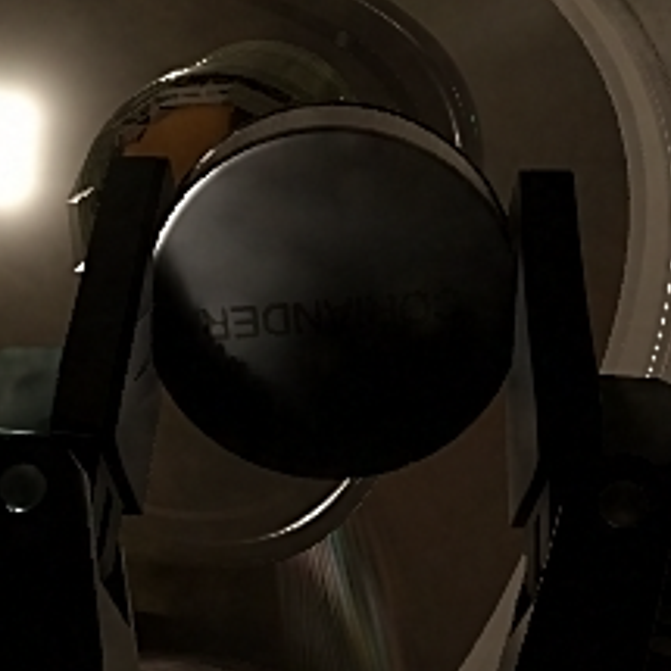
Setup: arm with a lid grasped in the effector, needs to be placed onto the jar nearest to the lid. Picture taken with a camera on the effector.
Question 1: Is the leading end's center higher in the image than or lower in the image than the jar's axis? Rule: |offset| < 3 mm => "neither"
Lower
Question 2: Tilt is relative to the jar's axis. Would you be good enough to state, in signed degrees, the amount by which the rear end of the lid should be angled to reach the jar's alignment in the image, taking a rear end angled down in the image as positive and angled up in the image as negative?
-3°
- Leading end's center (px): [334, 275]
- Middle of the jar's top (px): [204, 230]
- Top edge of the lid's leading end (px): [335, 98]
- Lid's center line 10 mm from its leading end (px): [331, 301]
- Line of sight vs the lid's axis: 18°
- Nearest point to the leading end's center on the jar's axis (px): [195, 243]
